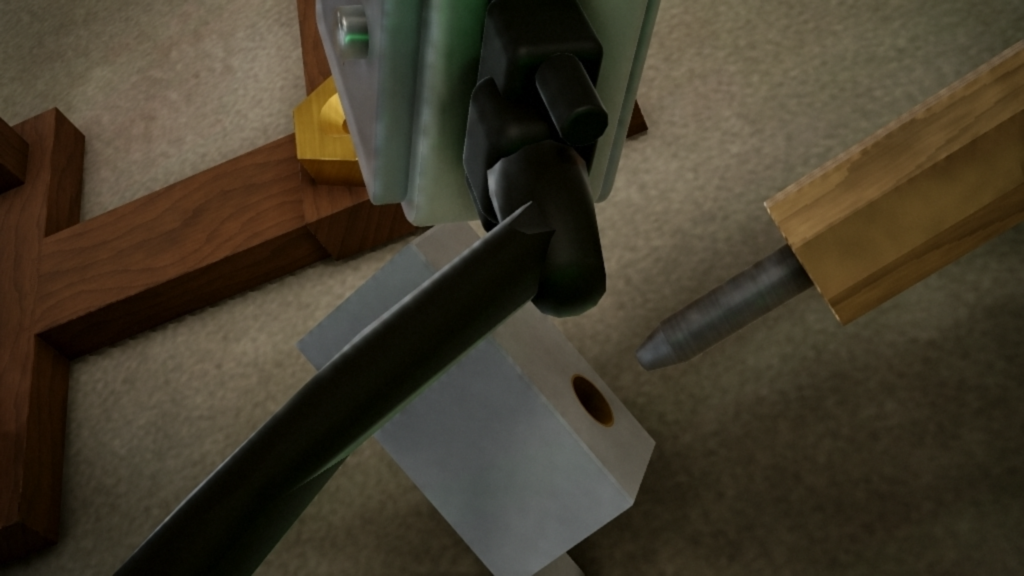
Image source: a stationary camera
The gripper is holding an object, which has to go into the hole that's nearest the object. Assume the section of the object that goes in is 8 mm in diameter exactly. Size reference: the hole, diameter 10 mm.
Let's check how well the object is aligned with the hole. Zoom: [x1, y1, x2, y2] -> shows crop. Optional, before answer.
[440, 220, 750, 530]
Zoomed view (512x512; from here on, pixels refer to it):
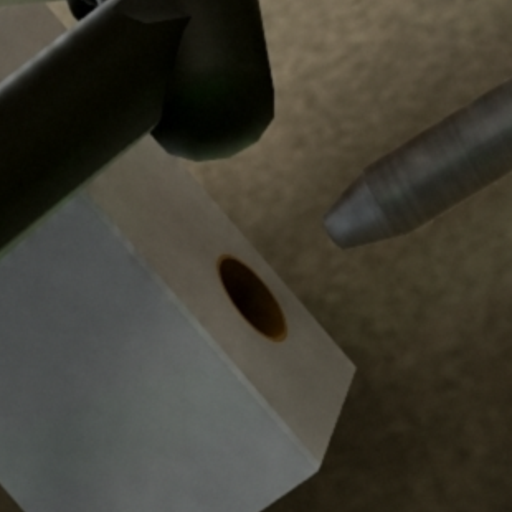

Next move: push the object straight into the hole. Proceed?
No. Swing the object's tail end 6° toward the top of the picture and 9° toward the viewer, pivoting on its leading end. Move the object 5.7 mm away from the viewer. Then guide it straight in.

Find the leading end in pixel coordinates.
[331, 234]

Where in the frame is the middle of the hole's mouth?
[252, 297]

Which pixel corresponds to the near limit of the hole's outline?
[237, 308]

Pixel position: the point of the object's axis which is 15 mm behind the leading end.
[460, 155]

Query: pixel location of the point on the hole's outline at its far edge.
[266, 287]

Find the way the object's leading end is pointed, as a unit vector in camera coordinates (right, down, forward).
[-0.82, 0.53, 0.23]

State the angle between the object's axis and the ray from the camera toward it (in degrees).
80°

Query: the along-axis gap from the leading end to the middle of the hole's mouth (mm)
13.2 mm

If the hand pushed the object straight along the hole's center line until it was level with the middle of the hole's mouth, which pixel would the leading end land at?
[233, 307]
